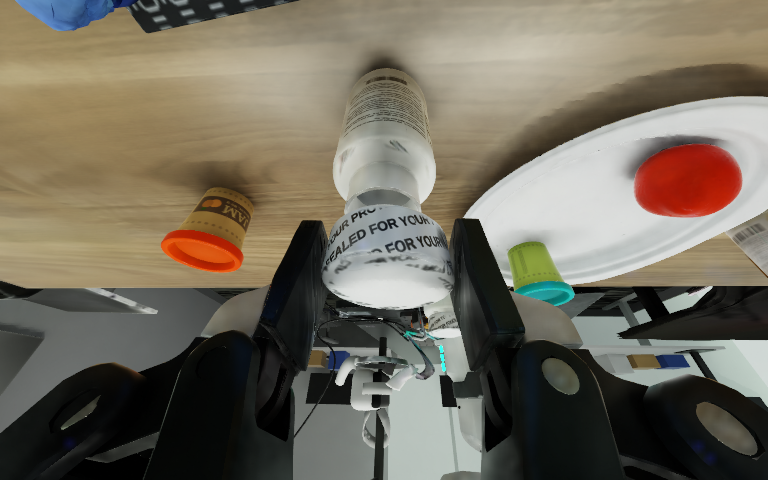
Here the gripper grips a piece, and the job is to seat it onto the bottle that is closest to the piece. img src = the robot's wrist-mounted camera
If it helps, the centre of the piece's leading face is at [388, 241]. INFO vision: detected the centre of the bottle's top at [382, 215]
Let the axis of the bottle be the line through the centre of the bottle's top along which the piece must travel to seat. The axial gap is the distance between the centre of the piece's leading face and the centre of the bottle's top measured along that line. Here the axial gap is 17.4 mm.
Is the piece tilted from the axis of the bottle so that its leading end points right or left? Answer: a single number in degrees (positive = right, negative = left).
1.0
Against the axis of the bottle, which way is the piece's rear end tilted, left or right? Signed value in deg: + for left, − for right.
1.0
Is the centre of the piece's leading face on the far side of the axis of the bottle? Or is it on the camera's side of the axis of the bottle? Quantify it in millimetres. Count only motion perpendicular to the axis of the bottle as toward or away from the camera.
7 mm to the camera's side
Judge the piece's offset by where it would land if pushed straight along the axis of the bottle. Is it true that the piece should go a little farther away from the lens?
Yes
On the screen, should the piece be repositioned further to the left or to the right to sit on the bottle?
It should be repositioned further to the left.
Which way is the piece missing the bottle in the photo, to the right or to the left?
It's missing it to the right.
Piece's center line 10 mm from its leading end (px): [387, 268]
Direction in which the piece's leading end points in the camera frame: [0.04, -0.81, 0.59]
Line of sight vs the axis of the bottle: 49.6°
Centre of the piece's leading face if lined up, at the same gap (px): [381, 252]
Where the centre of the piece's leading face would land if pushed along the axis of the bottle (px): [388, 203]
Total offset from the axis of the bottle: 7 mm
